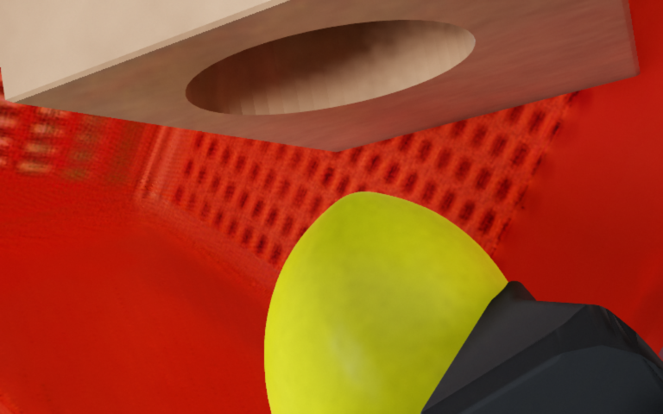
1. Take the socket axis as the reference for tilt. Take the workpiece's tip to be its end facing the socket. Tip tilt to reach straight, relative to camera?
17° away from the camera.
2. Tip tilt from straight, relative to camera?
17° toward the camera.
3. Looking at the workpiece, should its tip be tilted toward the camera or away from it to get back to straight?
away
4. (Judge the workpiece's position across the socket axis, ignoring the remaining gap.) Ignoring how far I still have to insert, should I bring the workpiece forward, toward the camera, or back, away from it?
I should bring it back.
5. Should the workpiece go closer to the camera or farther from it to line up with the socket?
Farther
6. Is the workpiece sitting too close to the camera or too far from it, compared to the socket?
Too close
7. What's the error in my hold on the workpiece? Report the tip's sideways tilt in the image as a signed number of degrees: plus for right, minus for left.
-4°
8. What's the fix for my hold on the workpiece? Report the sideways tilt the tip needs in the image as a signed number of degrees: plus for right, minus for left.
4°
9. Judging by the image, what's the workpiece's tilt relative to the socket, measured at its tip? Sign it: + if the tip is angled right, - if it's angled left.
-4°
